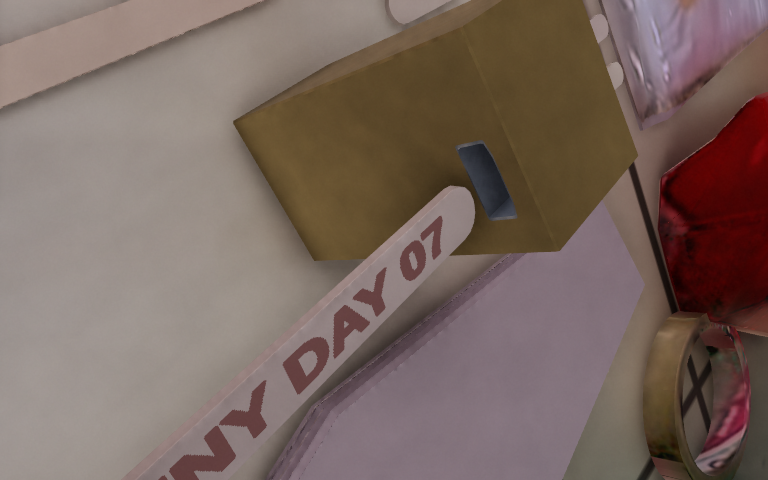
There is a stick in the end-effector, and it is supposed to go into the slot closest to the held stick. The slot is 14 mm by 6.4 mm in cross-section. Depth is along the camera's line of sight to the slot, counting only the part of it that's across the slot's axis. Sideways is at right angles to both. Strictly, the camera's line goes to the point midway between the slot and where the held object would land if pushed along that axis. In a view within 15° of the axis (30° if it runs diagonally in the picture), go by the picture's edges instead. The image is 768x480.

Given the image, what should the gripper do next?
Turn the stick 13.5° counterclockwise, as seen from its back end. Shift the stick 4 mm toward the camera. Then guide it straight in.
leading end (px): (469, 200)
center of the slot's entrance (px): (487, 181)
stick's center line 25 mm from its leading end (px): (379, 286)
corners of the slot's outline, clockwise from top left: (456, 148), (485, 142), (518, 215), (489, 218)
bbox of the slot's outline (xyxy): [456, 142, 518, 218]
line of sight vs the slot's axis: 45.8°
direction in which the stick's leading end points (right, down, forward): [0.62, -0.55, 0.56]
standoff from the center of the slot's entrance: 3 mm
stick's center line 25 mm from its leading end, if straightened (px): (379, 286)
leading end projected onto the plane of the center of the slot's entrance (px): (477, 192)
